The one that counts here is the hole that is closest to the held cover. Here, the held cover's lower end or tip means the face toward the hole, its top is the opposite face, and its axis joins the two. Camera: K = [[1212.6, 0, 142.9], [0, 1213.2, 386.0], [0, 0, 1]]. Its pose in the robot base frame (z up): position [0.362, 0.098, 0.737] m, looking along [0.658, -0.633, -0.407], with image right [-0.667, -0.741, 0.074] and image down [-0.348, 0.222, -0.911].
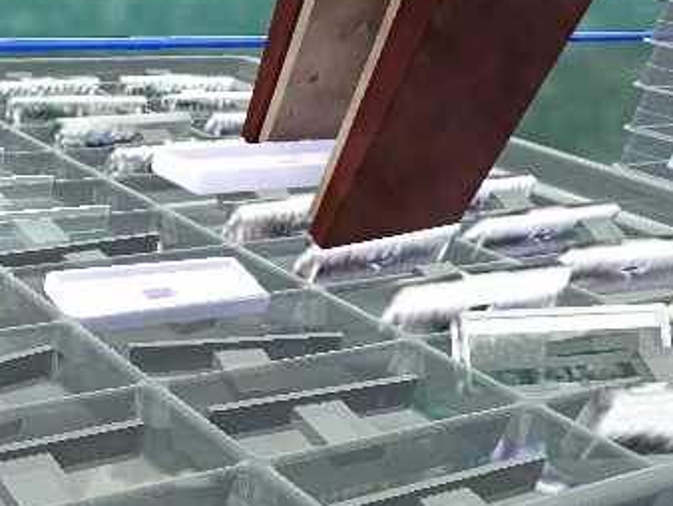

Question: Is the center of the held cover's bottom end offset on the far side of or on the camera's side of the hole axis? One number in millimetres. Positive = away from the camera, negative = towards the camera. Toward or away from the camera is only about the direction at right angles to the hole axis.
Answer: 2.3
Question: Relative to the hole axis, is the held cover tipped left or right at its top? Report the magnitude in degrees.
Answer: 0°
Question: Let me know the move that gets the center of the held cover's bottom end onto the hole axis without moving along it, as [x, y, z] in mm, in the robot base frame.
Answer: [1.1, 3.9, 0.0]
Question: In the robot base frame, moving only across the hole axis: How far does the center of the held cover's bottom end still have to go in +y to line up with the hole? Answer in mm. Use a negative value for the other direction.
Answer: 3.9
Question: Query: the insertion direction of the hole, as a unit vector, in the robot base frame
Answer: [0.00, 0.00, -1.00]
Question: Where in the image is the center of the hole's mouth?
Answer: [242, 329]
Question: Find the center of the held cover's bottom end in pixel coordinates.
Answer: [285, 175]
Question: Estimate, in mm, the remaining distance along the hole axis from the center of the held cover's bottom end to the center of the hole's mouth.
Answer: 22.1 mm
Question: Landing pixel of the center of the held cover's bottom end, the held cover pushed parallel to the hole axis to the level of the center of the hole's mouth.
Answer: [266, 326]
